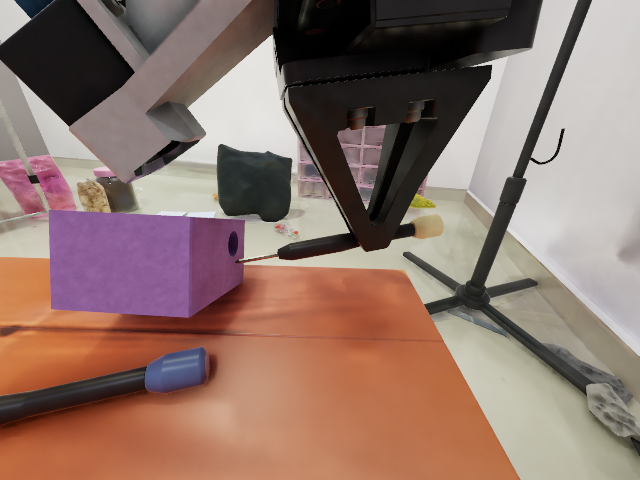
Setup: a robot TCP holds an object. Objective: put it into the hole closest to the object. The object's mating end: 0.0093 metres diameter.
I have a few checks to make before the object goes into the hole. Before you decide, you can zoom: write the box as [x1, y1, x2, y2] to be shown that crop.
[220, 210, 330, 320]
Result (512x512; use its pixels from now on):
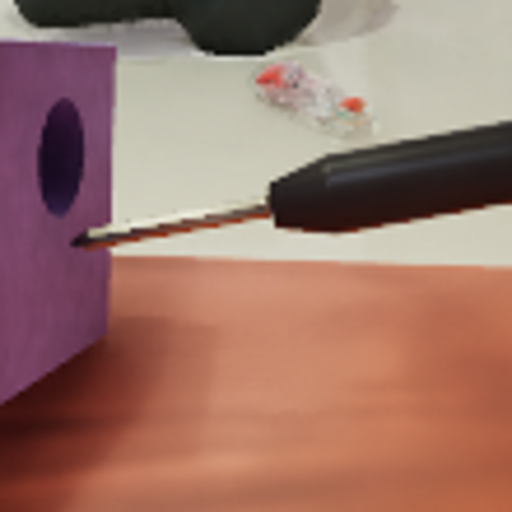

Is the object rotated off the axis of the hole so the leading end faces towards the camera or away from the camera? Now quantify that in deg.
7° towards

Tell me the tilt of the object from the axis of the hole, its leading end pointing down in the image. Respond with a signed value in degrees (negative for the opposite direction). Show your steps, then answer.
Leading end at [66, 244]
30 mm back along its center line: [339, 193]
If it were straight, that would be at [340, 258]
The difference has a component of 64.6 px up in the image
At about 9.12 px/mm, that's 64.6 / 9.12 = 7.1 mm
Its rear end leans asin(7.1 / 30) = 14° that way, so its leading end points down in the image
=> 14
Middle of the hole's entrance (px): [62, 157]
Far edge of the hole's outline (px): [84, 161]
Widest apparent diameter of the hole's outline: 120 px
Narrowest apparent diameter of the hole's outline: 46 px
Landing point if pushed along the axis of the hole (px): [54, 243]
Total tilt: 15°
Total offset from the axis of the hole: 9.4 mm
